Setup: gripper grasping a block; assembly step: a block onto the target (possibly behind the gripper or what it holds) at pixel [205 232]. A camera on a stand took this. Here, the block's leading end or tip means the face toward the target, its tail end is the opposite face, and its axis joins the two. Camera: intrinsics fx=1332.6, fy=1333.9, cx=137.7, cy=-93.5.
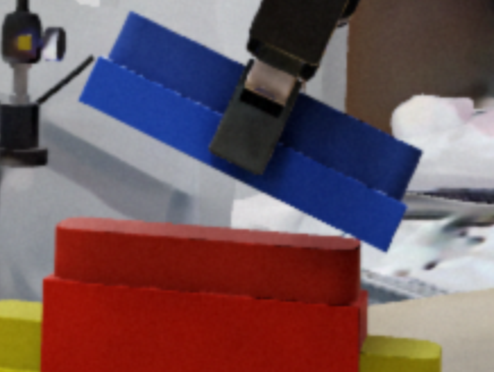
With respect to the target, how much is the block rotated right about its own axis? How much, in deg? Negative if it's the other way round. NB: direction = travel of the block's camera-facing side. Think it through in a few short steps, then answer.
Across its leading end, its midline runs from (83, 100) to (384, 248)
Matched to the target, that would run from (88, 100) to (384, 250)
So it's rolled about 8° right
=> 8

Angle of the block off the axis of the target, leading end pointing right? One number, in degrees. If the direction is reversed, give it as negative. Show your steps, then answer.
Leading end at (230, 172)
10 mm back along its center line: (241, 149)
If it were straight, that would be at (231, 146)
The difference has a component of 10.6 px right
At about 2.61 px/mm, that's 10.6 / 2.61 = 4.1 mm
Its tail end leans asin(4.1 / 10) = 24° that way, so its leading end points left
=> -24

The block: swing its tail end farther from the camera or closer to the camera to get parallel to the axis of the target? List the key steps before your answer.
If it were straight, the block would be seen about 82° from end-on
It's seen about 86° from end-on
Its tail end leans 86 - 82 = 4° farther from the camera, so its leading end points closer to the camera
=> closer

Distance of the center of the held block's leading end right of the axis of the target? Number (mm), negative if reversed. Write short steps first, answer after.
Leading end at (230, 172), target at (205, 232)
Gap along the axis ≈ 27.7 mm
Pushed straight on, it lands at (229, 246)
Its miss has a component of 23.8 px right
Scale that way ≈ 2.55 px/mm
Offset = 23.8 / 2.55 = 9.3 mm
=> 9.3
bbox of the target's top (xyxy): [58, 217, 361, 249]
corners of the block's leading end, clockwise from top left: (77, 100), (90, 99), (381, 244), (386, 253)
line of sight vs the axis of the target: 79°
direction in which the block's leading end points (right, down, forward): [-0.43, 0.90, -0.07]
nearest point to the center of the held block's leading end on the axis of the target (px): (207, 162)
